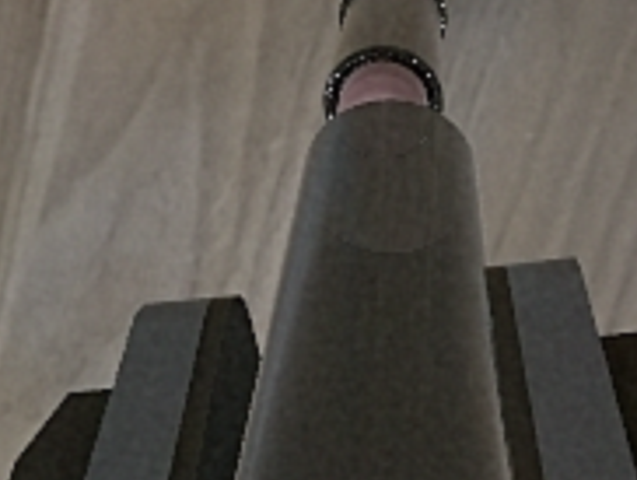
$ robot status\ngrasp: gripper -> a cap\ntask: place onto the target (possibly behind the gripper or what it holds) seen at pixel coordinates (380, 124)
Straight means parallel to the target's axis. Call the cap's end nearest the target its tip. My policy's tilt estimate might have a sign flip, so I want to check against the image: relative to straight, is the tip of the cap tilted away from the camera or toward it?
The tip is tilted toward the camera.

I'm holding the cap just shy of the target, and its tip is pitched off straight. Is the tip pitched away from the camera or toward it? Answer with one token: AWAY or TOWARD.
TOWARD

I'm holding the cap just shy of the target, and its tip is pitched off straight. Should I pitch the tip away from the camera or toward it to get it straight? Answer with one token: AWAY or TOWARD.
AWAY

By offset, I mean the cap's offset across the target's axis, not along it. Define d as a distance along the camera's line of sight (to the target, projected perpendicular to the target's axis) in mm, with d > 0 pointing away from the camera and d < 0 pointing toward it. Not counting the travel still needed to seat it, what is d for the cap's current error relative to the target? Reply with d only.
-2

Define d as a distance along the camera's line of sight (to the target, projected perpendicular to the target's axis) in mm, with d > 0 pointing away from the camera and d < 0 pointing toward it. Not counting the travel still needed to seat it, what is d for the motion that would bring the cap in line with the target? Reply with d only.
2

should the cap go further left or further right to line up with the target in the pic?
further left

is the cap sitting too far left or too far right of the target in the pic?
too far right
